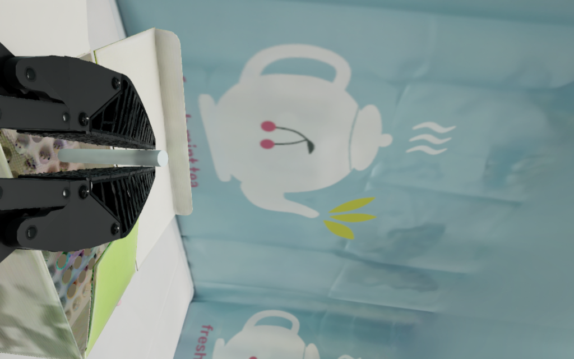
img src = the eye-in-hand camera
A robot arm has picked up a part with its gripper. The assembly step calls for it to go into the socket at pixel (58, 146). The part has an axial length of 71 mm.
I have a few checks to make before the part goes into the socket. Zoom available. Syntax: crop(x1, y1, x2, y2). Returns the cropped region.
crop(30, 110, 130, 210)
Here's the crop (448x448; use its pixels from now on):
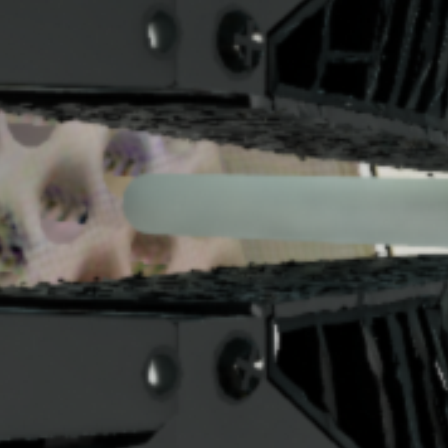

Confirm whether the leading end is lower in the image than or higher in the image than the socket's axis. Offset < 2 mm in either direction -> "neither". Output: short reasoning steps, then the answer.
Leading end at (147,203), socket at (124,164)
Gap along the axis ≈ 3.7 mm
Pushed straight in, it lands at (119,200)
Its miss has a component of 36.5 px toward the bottom of the picture
Scale that way ≈ 7.69 px/mm
Offset = 36.5 / 7.69 = 4.7 mm
Answer: lower

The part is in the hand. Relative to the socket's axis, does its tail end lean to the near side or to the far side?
near side

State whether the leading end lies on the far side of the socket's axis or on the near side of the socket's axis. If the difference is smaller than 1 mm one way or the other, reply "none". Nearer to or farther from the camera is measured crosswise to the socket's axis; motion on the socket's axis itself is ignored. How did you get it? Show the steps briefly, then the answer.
Leading end at (147,203), socket at (124,164)
Gap along the axis ≈ 3.7 mm
Pushed straight in, it lands at (119,200)
Its miss has a component of 1.1 px to the near side
Scale that way ≈ 5.03 px/mm
Offset = 1.1 / 5.03 = 0.2 mm
Answer: none

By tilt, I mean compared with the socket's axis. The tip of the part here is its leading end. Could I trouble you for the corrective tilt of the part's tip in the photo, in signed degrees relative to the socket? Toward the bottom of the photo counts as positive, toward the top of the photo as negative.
-3°

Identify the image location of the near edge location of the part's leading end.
(119,201)

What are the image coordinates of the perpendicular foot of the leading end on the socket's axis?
(152,167)

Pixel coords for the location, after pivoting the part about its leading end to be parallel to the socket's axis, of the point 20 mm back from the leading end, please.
(298,220)

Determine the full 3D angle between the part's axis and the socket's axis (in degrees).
19
